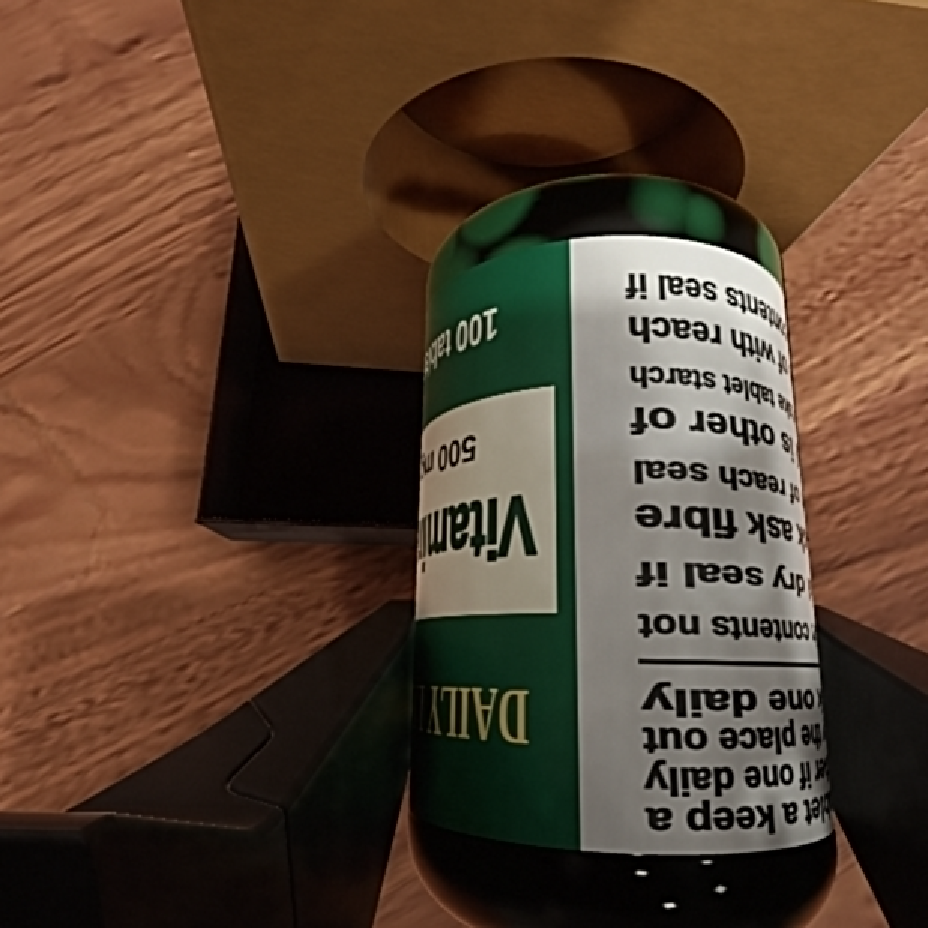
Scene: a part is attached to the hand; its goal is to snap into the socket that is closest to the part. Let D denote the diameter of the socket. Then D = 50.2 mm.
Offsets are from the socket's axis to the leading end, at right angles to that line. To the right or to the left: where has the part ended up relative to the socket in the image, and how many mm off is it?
To the right, 6.6 mm

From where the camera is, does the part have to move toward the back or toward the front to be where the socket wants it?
front

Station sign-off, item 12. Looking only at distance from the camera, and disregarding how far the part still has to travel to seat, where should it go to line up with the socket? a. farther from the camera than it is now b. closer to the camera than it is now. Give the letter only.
b

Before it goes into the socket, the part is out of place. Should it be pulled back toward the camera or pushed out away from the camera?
Pulled back
